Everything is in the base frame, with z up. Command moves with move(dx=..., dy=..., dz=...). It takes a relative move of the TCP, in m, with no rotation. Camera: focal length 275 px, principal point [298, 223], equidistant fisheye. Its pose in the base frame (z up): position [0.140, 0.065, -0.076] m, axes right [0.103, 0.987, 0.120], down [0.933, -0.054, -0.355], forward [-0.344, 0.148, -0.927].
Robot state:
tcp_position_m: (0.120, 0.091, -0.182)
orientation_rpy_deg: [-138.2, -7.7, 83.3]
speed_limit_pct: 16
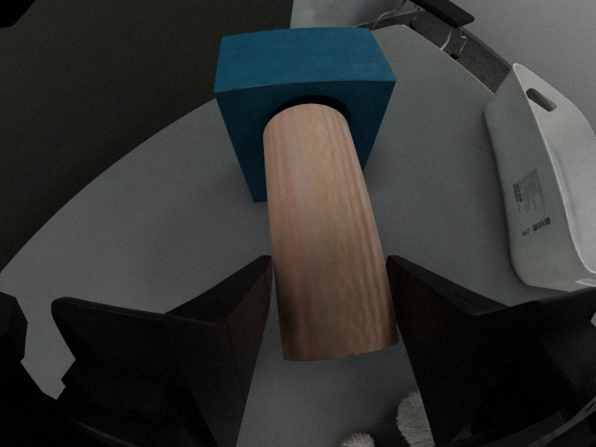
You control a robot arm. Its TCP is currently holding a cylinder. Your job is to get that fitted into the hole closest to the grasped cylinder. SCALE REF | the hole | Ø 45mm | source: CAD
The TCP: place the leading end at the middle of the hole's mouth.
move(dx=-0.008, dy=0.003, dz=-0.002)

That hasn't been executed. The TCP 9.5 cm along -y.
move(dx=0.000, dy=-0.095, dz=0.000)
